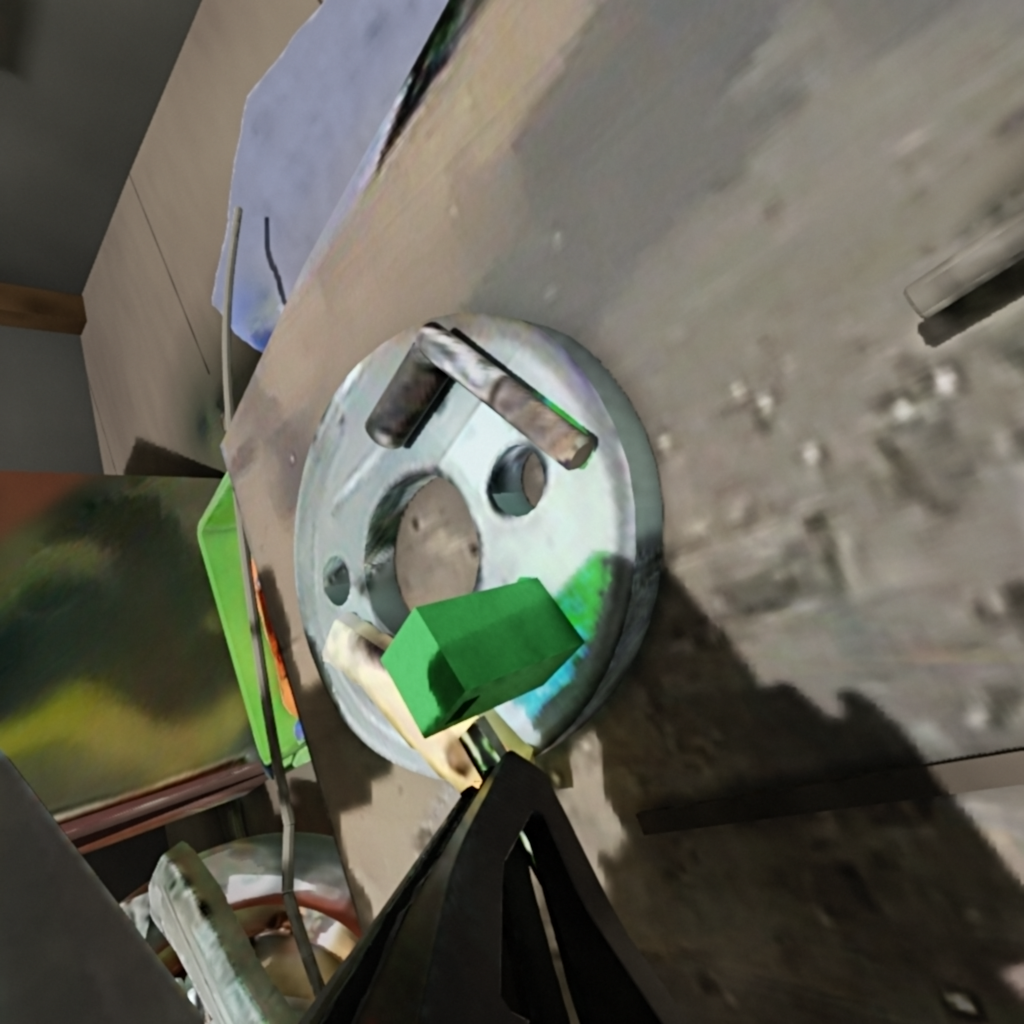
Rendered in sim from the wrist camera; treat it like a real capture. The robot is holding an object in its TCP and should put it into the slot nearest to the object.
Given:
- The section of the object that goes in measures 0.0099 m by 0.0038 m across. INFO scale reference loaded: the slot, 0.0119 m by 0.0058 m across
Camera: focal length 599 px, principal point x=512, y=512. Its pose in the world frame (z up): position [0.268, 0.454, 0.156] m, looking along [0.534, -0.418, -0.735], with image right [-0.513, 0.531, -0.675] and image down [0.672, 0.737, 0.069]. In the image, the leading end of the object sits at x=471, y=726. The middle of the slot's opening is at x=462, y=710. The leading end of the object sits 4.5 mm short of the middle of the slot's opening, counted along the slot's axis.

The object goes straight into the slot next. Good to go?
Yes. It's lined up and straight, so guide it straight in.
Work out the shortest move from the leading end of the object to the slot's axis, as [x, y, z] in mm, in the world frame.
[-0.6, 0.0, 0.3]
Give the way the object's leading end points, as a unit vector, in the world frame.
[0.03, -1.00, 0.00]
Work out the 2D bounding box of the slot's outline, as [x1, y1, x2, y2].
[443, 694, 481, 725]
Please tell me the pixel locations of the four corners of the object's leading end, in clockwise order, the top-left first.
x=474, y=719, x=485, y=714, x=468, y=733, x=457, y=738
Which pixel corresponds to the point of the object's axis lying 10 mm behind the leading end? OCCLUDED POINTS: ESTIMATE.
x=492, y=762
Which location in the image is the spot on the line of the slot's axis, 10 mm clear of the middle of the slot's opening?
x=482, y=745
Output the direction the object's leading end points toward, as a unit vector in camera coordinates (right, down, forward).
[-0.55, -0.72, 0.43]
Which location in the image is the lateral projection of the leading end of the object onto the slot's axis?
x=471, y=725
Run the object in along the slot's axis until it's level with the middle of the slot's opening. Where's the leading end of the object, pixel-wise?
x=462, y=711
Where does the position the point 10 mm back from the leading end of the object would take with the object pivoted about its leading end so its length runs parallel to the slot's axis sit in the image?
x=492, y=762
